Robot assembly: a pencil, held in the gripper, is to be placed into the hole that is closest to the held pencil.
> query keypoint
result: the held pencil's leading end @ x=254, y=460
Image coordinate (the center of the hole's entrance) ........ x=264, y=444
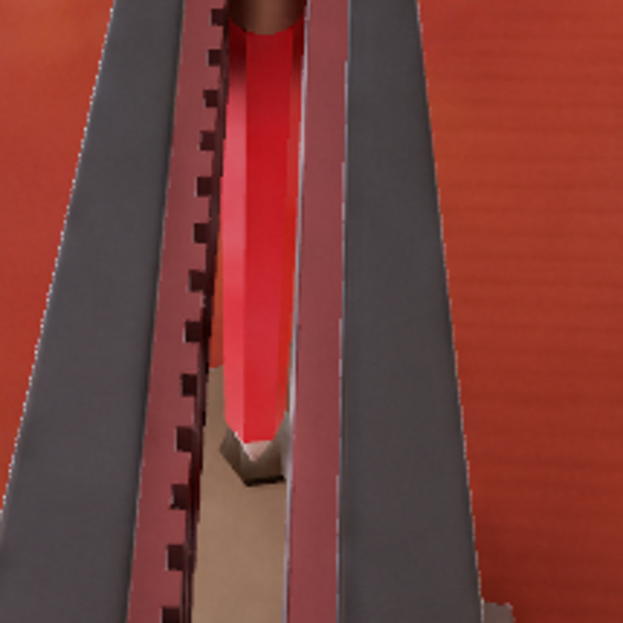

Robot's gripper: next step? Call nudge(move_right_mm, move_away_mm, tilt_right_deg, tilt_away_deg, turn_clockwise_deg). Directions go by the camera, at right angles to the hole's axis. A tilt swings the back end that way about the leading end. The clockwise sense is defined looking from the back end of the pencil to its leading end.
nudge(1.5, 3.6, -2, -3, 0)
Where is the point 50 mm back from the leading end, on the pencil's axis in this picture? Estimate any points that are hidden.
x=257, y=323
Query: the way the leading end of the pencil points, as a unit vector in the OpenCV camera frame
[-0.01, 0.49, 0.87]
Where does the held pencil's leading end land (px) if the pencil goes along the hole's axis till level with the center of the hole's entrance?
x=254, y=469
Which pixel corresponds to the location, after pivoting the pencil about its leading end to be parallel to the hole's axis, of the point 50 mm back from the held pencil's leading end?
x=246, y=343
